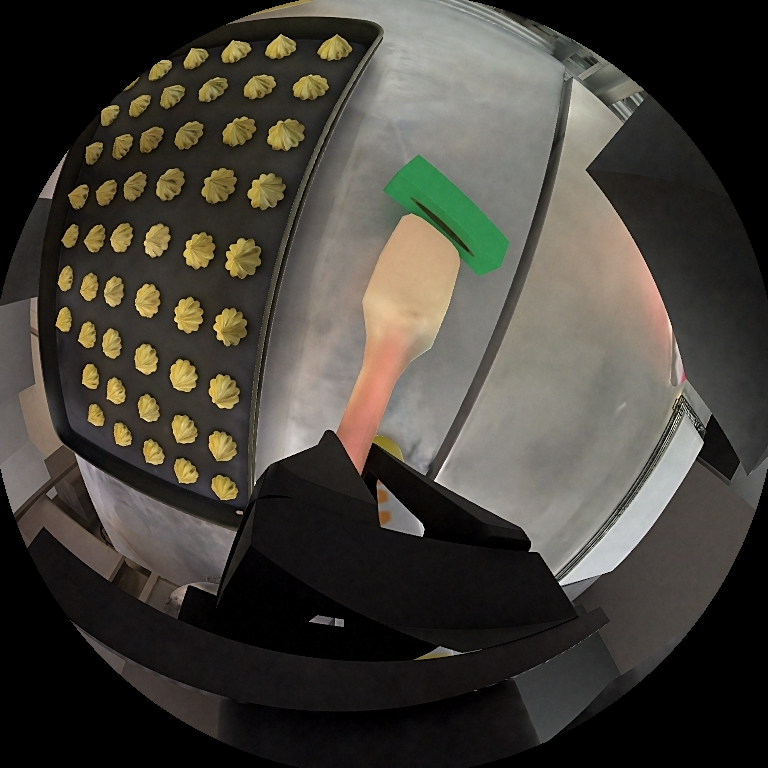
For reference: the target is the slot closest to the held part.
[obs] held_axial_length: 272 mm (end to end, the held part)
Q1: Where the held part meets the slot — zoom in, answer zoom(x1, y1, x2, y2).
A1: zoom(190, 180, 530, 520)
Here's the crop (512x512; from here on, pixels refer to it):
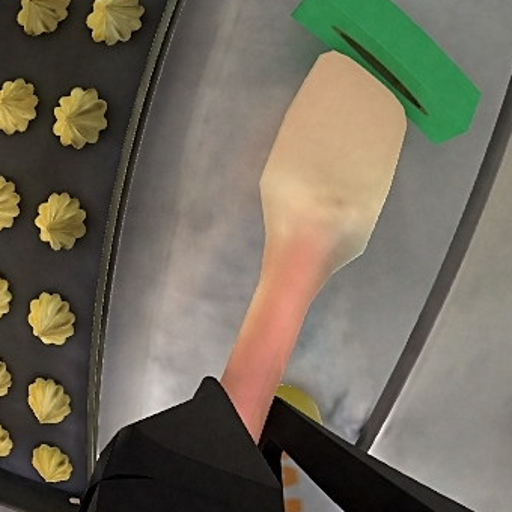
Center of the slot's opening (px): (382, 70)
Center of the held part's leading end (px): (371, 75)
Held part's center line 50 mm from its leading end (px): (342, 147)
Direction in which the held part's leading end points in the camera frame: [0.33, -0.88, 0.34]
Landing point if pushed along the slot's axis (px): (374, 71)
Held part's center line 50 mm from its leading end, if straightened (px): (323, 148)
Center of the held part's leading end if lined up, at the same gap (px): (379, 75)
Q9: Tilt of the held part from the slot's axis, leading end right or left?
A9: Left
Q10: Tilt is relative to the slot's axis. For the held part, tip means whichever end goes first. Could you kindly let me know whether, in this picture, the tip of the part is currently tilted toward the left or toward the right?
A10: The tip is tilted toward the left.
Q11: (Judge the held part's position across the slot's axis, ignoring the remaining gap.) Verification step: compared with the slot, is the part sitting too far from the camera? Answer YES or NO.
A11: YES
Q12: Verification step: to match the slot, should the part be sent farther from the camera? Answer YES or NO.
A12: NO
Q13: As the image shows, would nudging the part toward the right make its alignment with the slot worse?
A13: No
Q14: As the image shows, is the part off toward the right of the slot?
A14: No
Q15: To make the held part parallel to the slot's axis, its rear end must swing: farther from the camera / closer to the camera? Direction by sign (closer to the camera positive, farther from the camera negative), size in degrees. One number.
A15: -7
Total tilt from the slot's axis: 10 deg
